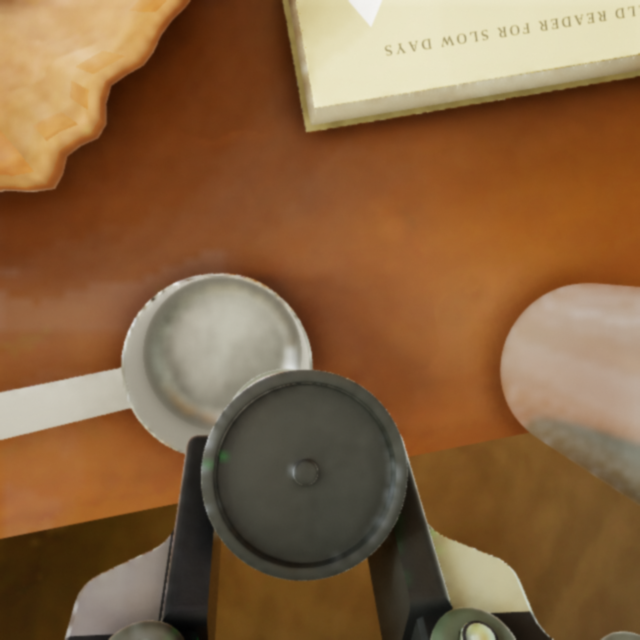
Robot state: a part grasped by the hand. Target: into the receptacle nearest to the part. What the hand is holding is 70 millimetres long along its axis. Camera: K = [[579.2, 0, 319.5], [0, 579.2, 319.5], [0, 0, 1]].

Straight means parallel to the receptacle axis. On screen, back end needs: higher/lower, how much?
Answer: Lower, 11.6°

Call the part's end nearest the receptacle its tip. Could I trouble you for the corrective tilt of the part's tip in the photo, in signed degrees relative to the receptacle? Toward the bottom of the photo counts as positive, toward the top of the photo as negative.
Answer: -11.6°

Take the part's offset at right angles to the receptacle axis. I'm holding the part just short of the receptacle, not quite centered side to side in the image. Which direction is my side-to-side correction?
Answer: Leftward.

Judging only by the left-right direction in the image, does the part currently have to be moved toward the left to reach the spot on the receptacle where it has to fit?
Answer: Yes

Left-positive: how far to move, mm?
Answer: 18.7 mm

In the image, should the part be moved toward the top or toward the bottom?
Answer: Top

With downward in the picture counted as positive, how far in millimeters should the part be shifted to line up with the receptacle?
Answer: -14.9 mm

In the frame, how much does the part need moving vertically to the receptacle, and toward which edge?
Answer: 14.9 mm, toward the top edge
